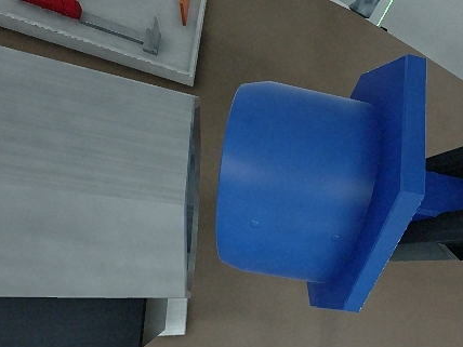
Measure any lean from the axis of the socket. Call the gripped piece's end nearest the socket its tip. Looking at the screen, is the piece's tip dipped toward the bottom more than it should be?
No
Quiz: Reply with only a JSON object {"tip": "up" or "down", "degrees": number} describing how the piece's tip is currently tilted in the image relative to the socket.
{"tip": "up", "degrees": 2}
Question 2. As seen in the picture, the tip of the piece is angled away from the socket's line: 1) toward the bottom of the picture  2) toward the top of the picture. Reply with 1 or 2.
2
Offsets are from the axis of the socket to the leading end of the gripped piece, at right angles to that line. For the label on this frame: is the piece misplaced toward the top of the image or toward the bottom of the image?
Top
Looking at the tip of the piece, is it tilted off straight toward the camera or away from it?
Away
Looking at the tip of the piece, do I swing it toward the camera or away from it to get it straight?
Toward
